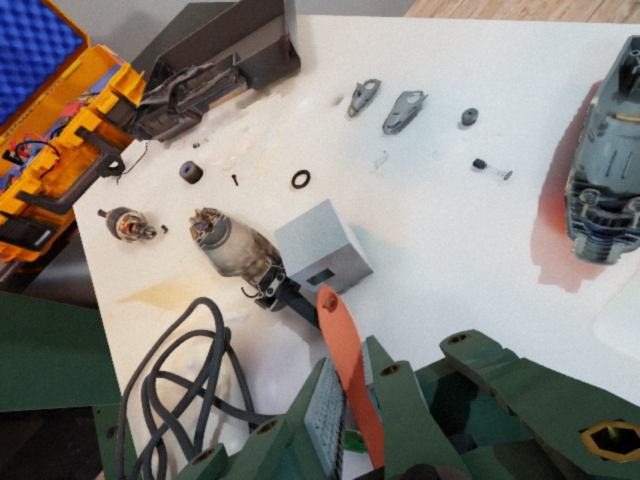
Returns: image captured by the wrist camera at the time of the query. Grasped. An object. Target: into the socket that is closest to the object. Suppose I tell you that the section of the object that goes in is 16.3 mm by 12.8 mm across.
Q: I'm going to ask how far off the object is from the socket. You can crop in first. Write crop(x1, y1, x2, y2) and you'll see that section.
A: crop(270, 220, 390, 340)
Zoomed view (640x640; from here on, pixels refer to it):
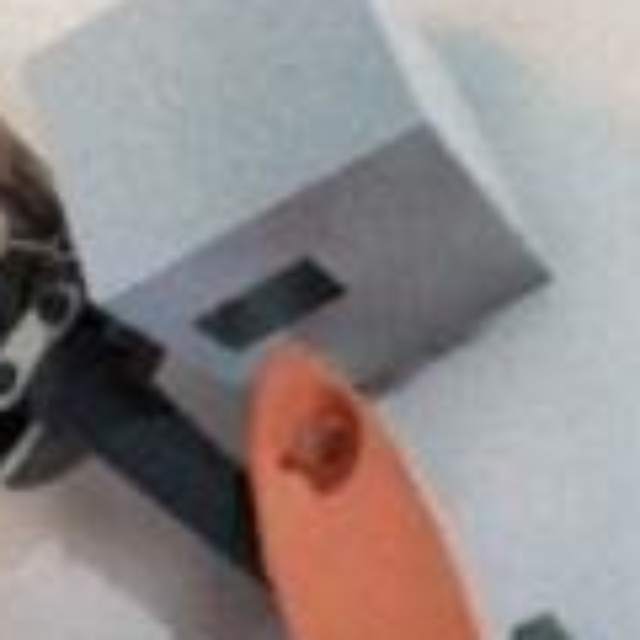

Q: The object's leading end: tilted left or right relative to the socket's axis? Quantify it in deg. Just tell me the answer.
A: right, 2°

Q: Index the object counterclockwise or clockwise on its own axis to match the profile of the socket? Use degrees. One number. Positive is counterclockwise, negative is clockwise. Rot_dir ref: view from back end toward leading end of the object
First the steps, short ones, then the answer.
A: Across its leading end, its midline runs from [277, 378] to [317, 360]
Matched to the socket, that would run from [278, 380] to [315, 359]
So it's rolled about 8° clockwise
Final answer: 8

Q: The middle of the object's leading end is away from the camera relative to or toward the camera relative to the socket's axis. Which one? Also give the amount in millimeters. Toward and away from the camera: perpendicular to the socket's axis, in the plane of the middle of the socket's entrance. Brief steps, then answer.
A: Leading end at [297, 369], socket at [270, 307]
Gap along the axis ≈ 7.6 mm
Pushed straight in, it lands at [278, 319]
Its miss has a component of 13.9 px away from the camera
Scale that way ≈ 3.48 px/mm
Offset = 13.9 / 3.48 = 4.0 mm
Final answer: away, 4.0 mm

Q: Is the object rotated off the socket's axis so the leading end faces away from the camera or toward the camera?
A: away

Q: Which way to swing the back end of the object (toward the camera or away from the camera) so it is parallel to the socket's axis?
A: away
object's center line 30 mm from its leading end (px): [364, 575]
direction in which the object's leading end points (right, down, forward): [-0.23, -0.64, 0.73]
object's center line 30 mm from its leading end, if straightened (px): [383, 594]
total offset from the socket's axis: 4.0 mm
